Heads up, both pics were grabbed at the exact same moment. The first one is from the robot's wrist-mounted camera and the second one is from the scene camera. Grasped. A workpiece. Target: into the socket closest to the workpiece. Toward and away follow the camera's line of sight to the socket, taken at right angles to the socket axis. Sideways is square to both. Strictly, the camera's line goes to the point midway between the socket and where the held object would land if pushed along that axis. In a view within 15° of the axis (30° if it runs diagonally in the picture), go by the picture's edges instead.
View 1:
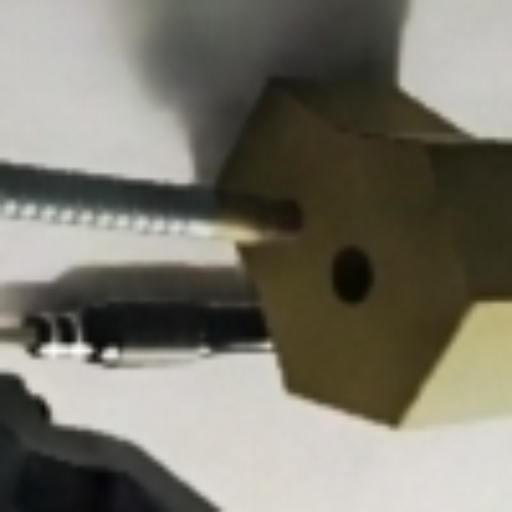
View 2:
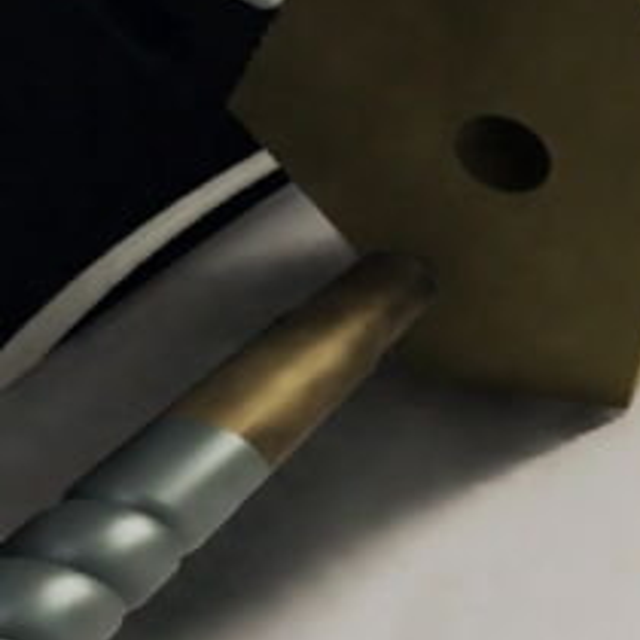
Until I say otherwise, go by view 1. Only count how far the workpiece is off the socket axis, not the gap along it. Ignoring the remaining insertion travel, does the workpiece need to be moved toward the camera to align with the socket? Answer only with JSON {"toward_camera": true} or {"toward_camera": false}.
{"toward_camera": true}
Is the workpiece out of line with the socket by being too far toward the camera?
No
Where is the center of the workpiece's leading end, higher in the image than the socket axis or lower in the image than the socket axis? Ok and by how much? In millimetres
Higher, 8.7 mm
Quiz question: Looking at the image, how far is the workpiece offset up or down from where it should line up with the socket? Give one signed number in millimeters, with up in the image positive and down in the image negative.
+8.7 mm
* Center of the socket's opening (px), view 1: (351, 275)
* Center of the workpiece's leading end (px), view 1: (293, 221)
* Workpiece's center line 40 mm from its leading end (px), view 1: (77, 198)
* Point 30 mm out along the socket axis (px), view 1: (200, 278)
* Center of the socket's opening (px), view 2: (503, 155)
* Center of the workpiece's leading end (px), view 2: (408, 269)
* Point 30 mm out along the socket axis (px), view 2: (189, 423)
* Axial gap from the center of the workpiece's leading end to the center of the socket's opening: 8.2 mm
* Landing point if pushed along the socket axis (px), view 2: (467, 215)
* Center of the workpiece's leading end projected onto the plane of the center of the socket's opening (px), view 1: (332, 221)
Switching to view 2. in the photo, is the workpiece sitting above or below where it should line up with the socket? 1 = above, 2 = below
2
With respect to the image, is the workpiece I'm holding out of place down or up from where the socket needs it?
down
